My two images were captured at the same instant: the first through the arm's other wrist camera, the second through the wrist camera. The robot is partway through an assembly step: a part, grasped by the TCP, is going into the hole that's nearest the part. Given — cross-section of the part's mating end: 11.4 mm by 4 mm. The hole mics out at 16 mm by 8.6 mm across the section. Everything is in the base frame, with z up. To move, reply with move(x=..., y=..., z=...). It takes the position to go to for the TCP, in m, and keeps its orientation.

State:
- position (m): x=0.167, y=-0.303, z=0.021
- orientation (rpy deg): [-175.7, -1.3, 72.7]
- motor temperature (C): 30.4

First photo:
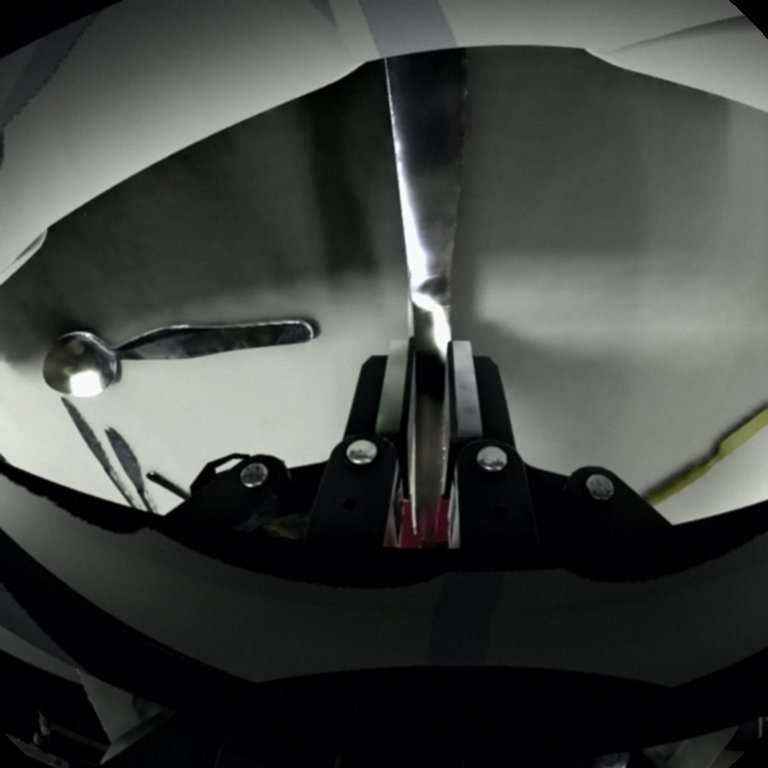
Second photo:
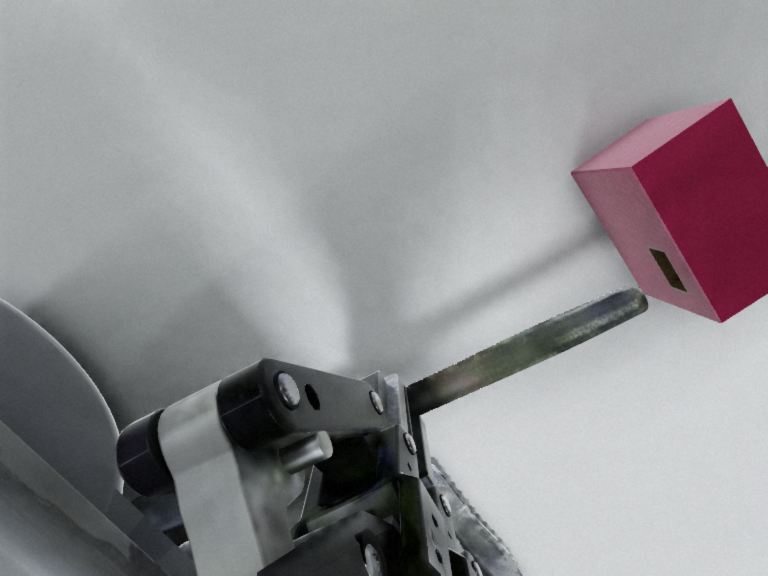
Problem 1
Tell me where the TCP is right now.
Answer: x=0.167, y=-0.303, z=0.021
